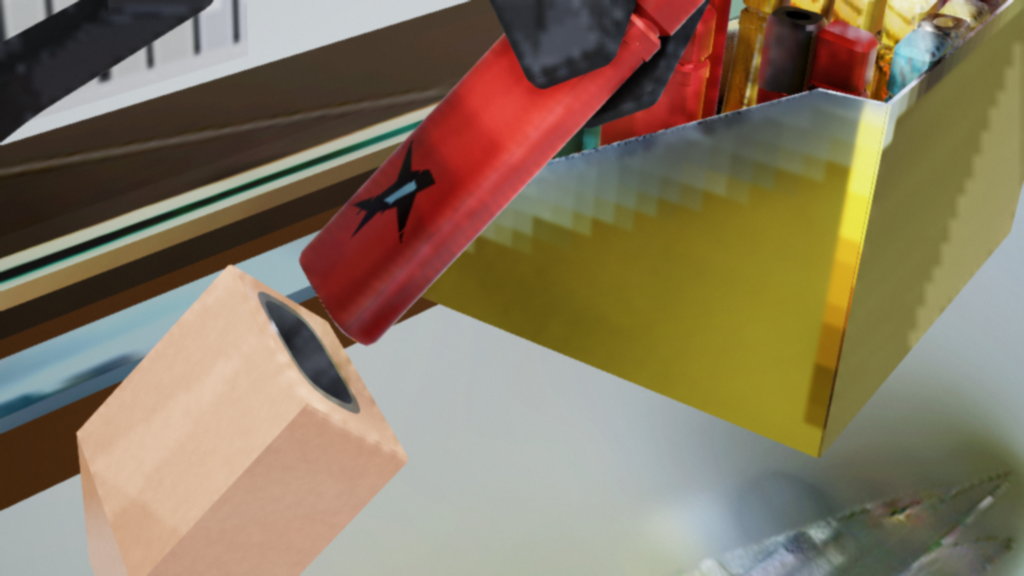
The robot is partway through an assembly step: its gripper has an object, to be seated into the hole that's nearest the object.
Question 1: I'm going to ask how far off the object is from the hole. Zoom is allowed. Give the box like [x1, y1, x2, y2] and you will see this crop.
[210, 0, 640, 430]
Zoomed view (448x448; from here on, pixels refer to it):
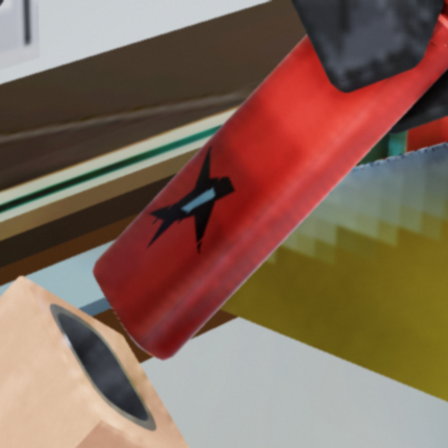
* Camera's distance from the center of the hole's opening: 27.2 cm
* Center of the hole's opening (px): (102, 365)
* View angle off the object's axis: 76 deg
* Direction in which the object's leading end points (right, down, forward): [-0.68, 0.71, 0.16]
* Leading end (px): (126, 316)

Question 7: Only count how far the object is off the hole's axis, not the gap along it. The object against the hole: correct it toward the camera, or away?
away

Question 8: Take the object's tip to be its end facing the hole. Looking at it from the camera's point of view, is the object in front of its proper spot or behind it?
front
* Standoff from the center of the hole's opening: 10 mm

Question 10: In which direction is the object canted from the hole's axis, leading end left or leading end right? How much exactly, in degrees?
0 deg

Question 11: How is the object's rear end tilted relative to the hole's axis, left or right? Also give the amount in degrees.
0 deg
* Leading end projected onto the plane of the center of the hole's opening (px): (82, 363)
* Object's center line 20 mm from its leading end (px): (211, 225)
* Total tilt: 0 deg
